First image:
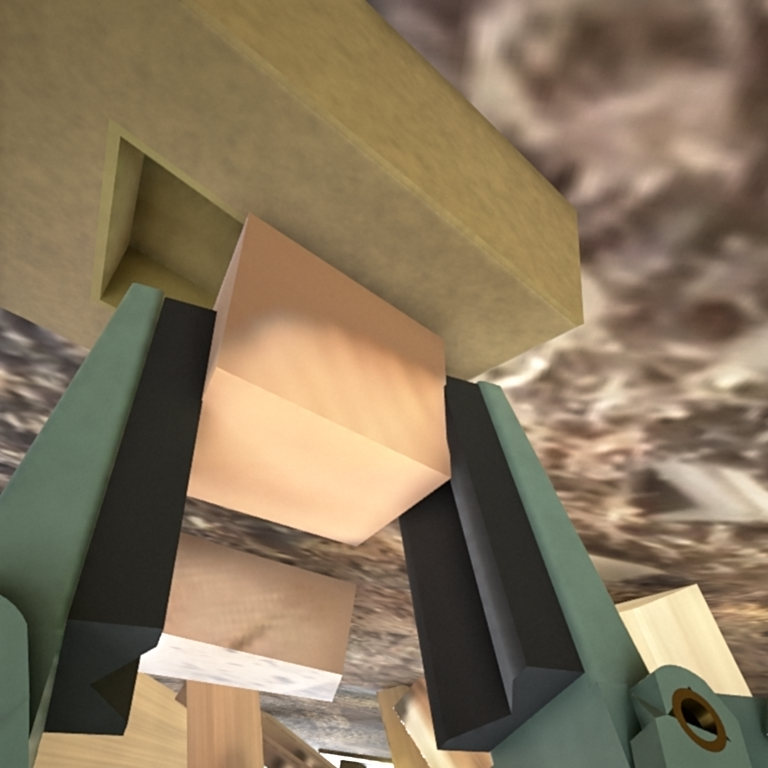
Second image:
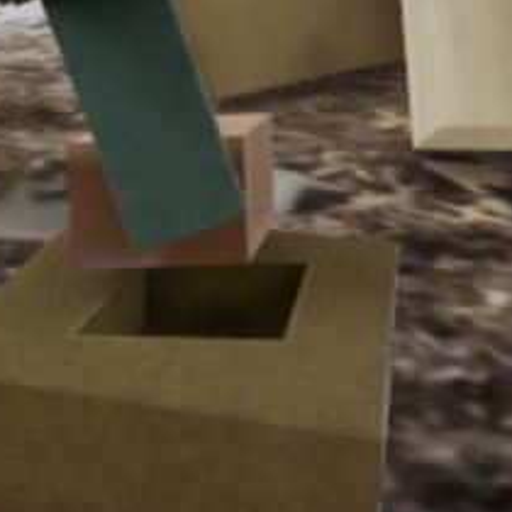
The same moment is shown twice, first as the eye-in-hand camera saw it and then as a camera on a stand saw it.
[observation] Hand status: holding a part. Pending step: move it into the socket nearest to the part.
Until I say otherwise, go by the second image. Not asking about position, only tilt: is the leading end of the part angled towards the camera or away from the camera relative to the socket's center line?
Towards
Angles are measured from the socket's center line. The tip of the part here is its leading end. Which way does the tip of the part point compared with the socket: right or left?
Right
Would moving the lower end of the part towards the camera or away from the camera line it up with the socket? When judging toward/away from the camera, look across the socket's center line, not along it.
Towards
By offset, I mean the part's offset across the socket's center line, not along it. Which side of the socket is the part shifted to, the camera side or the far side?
The far side, 17.6 mm.
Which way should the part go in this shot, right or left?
It should go right.
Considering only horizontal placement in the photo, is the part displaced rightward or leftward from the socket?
It's displaced leftward.
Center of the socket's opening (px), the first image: (220, 296)
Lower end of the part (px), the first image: (317, 342)
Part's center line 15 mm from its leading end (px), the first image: (310, 416)
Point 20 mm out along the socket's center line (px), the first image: (184, 391)
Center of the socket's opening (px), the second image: (201, 296)
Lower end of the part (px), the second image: (181, 243)
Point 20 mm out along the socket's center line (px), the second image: (203, 201)
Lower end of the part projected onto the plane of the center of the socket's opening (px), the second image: (180, 263)
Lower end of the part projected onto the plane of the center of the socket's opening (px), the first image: (322, 322)
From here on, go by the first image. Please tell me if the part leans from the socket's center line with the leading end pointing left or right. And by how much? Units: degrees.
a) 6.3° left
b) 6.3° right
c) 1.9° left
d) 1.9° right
a
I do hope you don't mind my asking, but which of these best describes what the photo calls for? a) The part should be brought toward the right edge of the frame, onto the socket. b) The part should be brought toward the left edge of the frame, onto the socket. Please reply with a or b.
b
